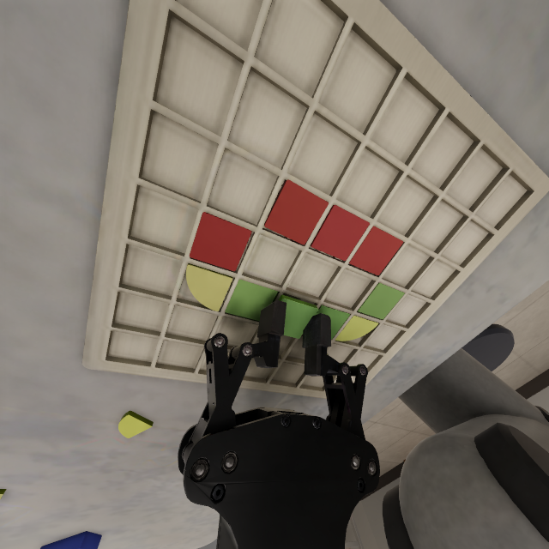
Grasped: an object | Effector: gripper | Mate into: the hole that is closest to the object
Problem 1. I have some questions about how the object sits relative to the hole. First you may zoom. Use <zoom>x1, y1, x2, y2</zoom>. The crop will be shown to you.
<zoom>220, 240, 330, 350</zoom>
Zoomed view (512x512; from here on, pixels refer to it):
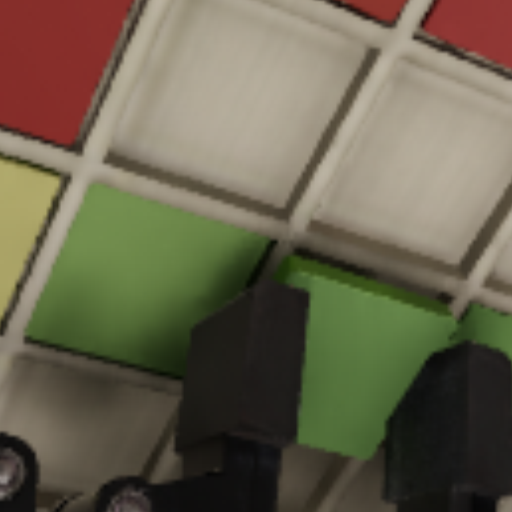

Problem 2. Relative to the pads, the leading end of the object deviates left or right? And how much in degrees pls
Can't tell exactly from this view: somewhere between 6.0° left and 32.0° right. I'd look again from closer, or from another side.

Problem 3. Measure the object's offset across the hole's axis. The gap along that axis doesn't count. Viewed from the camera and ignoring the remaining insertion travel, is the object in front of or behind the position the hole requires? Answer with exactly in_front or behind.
in_front

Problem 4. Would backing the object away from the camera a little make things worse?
No

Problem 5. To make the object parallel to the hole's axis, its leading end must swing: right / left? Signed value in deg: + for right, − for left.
0.7

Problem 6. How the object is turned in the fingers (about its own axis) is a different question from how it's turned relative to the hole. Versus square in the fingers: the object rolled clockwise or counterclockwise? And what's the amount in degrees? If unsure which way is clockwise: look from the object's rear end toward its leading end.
clockwise, 0.1°

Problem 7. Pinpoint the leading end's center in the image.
(326, 354)

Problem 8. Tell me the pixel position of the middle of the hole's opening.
(335, 343)

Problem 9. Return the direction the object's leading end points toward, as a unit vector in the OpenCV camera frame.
[-0.17, -0.47, 0.87]

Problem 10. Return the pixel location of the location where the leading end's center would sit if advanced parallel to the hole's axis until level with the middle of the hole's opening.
(314, 320)
